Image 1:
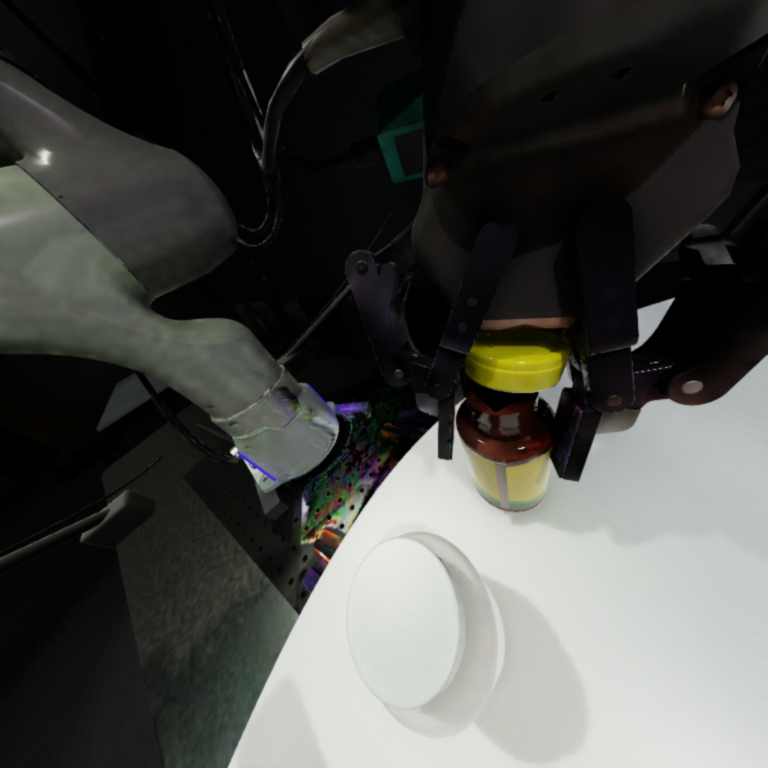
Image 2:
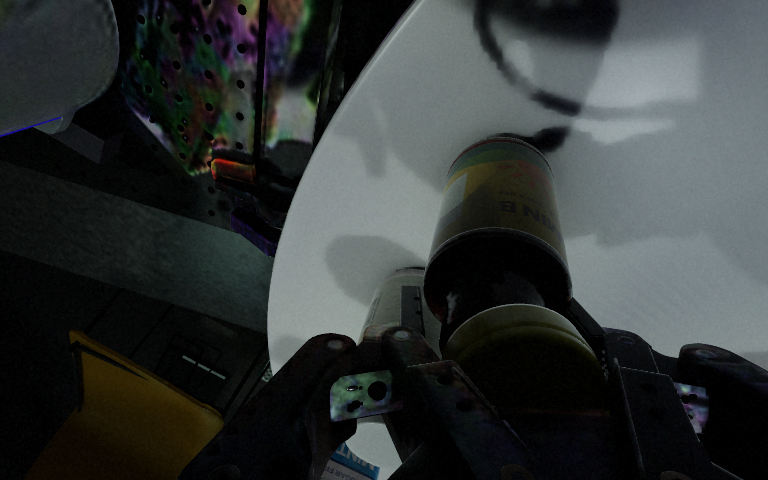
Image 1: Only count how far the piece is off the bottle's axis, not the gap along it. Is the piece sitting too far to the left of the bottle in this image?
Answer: No

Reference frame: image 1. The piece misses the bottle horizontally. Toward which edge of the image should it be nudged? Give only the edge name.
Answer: left

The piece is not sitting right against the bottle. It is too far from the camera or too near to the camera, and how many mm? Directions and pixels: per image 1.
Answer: Too far from the camera, by 4.9 mm.

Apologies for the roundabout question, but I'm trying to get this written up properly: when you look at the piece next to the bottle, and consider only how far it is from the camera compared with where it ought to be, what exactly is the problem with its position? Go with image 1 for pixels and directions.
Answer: It's too far from the camera

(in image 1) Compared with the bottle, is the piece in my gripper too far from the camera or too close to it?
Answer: It's too far from the camera.

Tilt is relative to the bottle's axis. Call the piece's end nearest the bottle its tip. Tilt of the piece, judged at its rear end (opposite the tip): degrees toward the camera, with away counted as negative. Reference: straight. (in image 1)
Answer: -14°

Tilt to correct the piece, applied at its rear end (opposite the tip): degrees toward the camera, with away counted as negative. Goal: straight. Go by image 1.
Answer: 14°

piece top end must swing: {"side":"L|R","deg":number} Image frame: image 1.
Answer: {"side":"L","deg":10}
